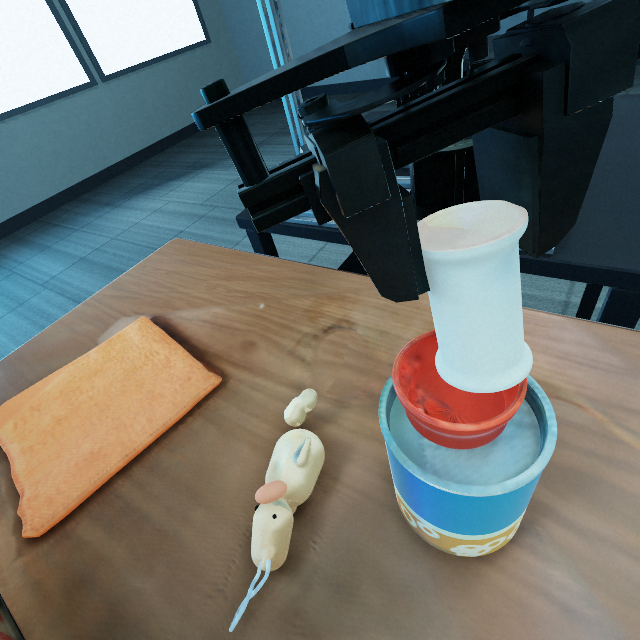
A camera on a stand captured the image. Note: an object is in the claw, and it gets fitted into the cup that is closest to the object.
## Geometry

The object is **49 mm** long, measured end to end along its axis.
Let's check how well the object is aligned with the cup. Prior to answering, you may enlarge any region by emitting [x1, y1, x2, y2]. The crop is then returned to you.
[290, 170, 640, 520]
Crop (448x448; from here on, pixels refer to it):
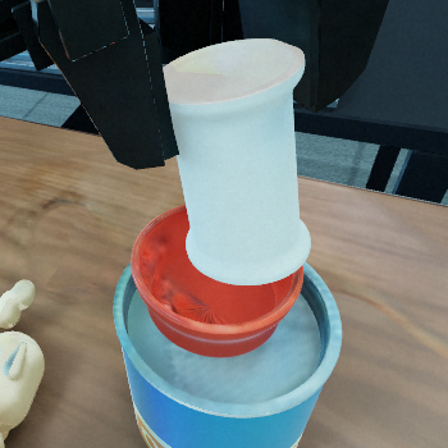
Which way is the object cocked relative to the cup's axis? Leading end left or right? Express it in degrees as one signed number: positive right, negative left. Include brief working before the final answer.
Leading end at [245, 244]
30 mm back along its center line: [232, 146]
If it were straight, that would be at [256, 156]
The difference has a component of 23.7 px left
At about 4.93 px/mm, that's 23.7 / 4.93 = 4.8 mm
Its upper end leans asin(4.8 / 30) = 9° that way, so its leading end points right
=> 9
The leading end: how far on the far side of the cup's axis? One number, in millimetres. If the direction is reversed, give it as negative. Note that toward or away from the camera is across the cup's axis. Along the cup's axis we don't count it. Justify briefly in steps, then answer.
Leading end at [245, 244], cup at [212, 258]
Gap along the axis ≈ 14.7 mm
Pushed straight in, it lands at [241, 277]
Its miss has a component of 15.7 px toward the camera
Scale that way ≈ 2.8 px/mm
Offset = 15.7 / 2.8 = 5.6 mm
=> -5.6
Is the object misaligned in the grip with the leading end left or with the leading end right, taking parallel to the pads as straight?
left
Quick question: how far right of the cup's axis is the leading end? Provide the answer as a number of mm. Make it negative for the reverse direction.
8.2
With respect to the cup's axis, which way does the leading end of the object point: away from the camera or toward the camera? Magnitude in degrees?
toward, 7°
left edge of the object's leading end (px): [187, 244]
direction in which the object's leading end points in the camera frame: [0.32, 0.79, 0.51]
